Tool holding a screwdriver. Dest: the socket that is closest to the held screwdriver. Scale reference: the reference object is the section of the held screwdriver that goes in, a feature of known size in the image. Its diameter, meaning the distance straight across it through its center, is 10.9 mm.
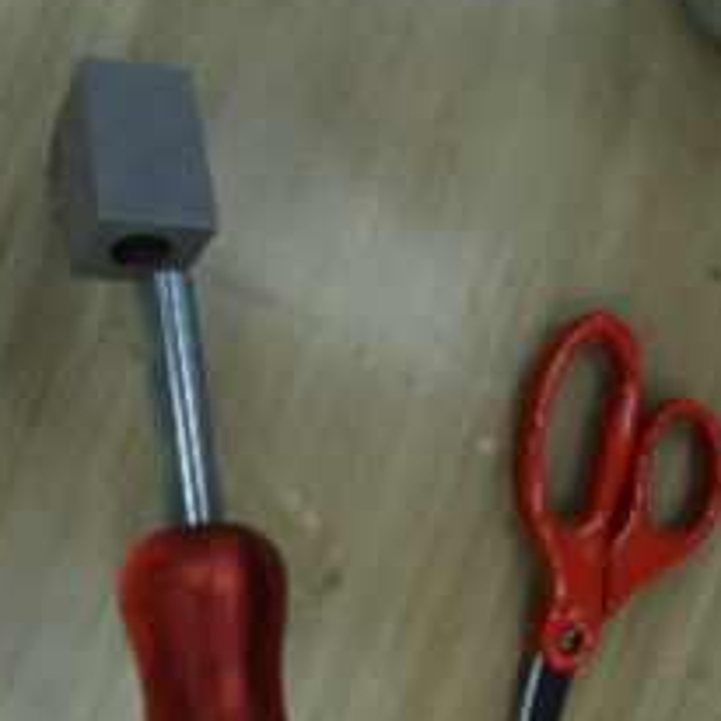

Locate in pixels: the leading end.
(162,282)
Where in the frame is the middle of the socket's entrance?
(140,251)
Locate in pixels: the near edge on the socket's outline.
(138,234)
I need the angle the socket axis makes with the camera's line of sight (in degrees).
59 degrees
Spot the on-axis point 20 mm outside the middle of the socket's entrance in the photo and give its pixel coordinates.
(152,347)
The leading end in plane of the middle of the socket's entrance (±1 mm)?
no
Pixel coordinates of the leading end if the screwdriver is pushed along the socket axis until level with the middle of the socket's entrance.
(160,267)
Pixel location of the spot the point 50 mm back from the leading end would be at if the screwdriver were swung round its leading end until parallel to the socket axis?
(192,539)
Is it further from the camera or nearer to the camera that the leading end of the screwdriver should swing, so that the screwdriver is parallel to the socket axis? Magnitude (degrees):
further, 2 degrees
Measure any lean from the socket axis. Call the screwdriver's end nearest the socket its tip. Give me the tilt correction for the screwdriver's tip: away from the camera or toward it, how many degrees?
Away from the camera, 2°
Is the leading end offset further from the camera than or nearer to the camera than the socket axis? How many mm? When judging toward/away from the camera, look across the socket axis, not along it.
further, 6.7 mm
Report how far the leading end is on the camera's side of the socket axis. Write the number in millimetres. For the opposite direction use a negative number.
-6.7
